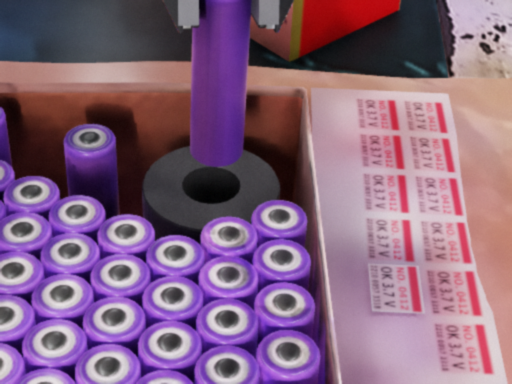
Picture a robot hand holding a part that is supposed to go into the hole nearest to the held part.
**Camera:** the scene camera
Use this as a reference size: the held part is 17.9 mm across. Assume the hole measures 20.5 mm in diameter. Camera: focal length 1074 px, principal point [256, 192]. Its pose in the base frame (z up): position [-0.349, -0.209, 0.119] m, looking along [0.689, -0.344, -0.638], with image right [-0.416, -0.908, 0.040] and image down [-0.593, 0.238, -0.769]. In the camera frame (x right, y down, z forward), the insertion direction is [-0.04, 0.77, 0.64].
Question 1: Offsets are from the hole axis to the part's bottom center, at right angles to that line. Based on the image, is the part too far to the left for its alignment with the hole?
No
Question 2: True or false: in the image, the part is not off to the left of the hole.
True
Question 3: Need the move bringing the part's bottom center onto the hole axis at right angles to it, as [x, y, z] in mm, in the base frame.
[4.7, -0.4, 0.0]
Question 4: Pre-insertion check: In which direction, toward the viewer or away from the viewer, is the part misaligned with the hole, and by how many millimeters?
Toward the viewer, 4.5 mm
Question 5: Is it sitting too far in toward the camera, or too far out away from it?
Too far in toward the camera
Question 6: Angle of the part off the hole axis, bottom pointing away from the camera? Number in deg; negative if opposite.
-0.6
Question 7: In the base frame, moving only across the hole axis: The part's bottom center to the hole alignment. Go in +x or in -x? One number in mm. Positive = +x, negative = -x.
4.7
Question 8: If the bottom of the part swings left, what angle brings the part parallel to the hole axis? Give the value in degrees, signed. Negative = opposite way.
-0.9
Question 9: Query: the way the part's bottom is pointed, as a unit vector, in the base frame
[0.00, 0.02, -1.00]
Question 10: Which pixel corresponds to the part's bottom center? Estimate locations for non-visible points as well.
[216, 152]
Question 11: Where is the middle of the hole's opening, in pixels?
[211, 184]
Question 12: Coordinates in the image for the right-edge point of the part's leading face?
[242, 152]
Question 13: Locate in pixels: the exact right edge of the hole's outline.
[240, 185]
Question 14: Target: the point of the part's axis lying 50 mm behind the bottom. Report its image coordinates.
[221, 23]
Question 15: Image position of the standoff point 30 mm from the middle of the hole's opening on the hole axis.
[212, 115]
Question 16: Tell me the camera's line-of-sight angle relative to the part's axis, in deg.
53.0 degrees
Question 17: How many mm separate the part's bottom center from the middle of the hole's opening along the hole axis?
18.2 mm
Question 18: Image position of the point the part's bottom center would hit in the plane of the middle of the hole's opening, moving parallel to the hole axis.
[215, 193]
